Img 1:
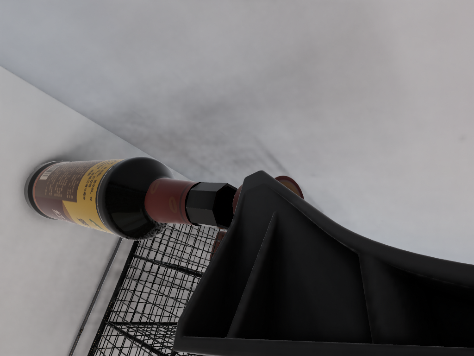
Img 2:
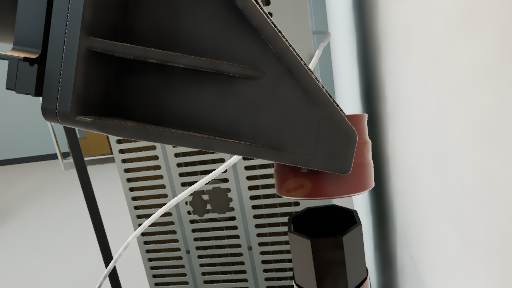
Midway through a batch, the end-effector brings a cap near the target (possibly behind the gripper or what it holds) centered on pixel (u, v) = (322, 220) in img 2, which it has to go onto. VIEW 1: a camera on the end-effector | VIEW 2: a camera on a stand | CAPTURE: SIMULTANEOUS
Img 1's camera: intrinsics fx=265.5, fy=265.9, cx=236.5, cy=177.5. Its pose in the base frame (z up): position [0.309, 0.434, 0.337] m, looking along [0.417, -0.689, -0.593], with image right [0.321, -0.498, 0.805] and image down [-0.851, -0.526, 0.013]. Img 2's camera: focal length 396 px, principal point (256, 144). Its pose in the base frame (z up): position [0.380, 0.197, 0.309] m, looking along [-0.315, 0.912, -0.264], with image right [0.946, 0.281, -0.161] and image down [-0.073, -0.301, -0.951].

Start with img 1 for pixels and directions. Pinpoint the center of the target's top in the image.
(227, 206)
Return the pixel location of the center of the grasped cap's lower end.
(252, 208)
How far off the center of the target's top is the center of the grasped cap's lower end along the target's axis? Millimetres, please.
13.0 mm
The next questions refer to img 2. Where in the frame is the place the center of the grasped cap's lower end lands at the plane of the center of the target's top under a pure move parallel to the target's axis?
(328, 228)
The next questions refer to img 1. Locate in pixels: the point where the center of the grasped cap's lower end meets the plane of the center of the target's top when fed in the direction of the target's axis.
(234, 206)
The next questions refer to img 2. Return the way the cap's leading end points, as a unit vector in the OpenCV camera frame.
[0.09, 1.00, 0.00]
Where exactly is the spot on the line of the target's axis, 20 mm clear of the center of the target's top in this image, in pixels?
(316, 167)
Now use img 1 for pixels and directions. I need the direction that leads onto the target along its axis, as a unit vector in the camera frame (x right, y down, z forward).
[-0.81, -0.01, 0.59]
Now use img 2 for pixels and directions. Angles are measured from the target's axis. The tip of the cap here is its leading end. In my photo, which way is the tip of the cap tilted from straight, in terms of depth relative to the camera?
Toward the camera
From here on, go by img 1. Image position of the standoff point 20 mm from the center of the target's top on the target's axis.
(257, 209)
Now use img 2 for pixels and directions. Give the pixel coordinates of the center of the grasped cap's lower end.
(324, 193)
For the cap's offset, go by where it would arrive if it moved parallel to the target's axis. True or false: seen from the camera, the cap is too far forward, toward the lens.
True
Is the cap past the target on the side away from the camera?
No
